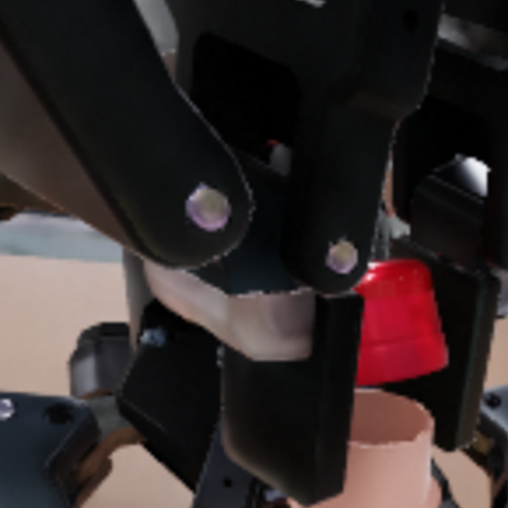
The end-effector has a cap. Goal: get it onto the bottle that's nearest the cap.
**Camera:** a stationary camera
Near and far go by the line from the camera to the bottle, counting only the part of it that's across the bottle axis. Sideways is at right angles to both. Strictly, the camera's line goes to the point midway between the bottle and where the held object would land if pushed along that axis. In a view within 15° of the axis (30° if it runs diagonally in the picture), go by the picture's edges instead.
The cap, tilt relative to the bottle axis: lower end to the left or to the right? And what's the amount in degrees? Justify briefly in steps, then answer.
Lower end at [371, 372]
10 mm back along its center line: [357, 317]
If it were straight, that would be at [372, 320]
The difference has a component of 15.3 px to the left
At about 6.17 px/mm, that's 15.3 / 6.17 = 2.5 mm
Its upper end leans asin(2.5 / 10) = 14° that way, so its lower end points to the right
Answer: 14° right

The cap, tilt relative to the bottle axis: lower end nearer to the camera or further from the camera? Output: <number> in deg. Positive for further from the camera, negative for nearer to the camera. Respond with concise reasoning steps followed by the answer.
If it were straight, the cap would be seen about 66° from end-on
It's seen about 81° from end-on
Its upper end leans 81 - 66 = 15° further from the camera, so its lower end points nearer to the camera
Answer: -15
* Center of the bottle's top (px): [368, 415]
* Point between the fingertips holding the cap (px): [360, 444]
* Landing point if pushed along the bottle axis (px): [370, 415]
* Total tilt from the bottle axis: 21°
